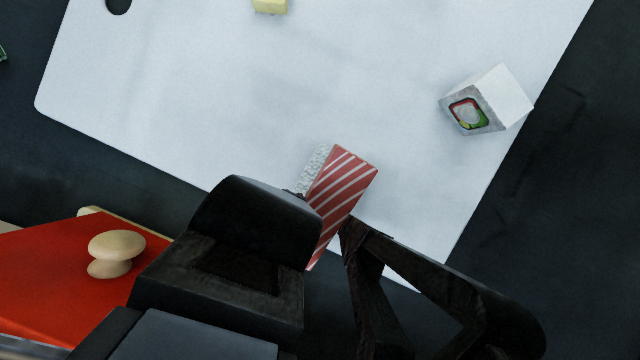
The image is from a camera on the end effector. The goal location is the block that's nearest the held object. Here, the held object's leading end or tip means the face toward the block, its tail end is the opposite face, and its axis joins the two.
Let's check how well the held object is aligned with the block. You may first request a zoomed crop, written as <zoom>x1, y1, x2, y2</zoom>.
<zoom>230, 90, 440, 300</zoom>
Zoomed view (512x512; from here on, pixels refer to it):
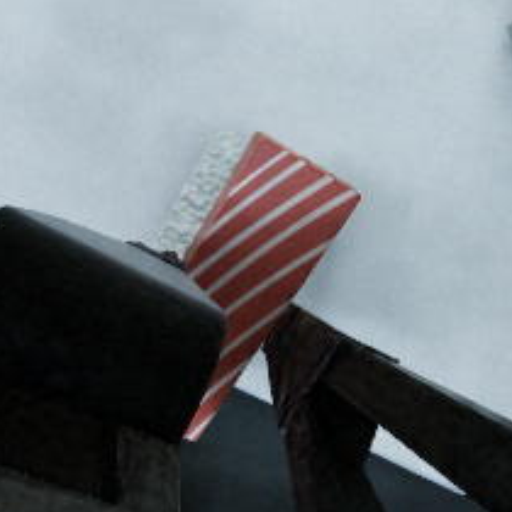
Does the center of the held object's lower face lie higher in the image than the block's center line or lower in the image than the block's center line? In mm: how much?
lower, 1.6 mm
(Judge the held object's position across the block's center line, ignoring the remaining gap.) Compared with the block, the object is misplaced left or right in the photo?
Right
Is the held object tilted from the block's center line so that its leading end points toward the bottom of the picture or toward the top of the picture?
up
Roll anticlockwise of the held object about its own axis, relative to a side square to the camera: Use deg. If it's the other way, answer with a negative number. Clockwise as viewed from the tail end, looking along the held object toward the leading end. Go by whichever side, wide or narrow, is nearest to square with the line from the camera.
-34
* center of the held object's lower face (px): [222, 286]
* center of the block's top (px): [213, 264]
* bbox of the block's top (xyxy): [99, 125, 330, 395]
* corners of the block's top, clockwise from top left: [216, 125], [330, 190], [210, 395], [99, 335]
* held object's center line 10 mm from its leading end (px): [224, 307]
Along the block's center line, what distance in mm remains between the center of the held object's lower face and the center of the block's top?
Hard to tell from nearly end-on: probably 9 to 24 mm. A look from the side would settle it.
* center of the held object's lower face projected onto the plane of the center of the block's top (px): [222, 269]
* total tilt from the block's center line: 15°
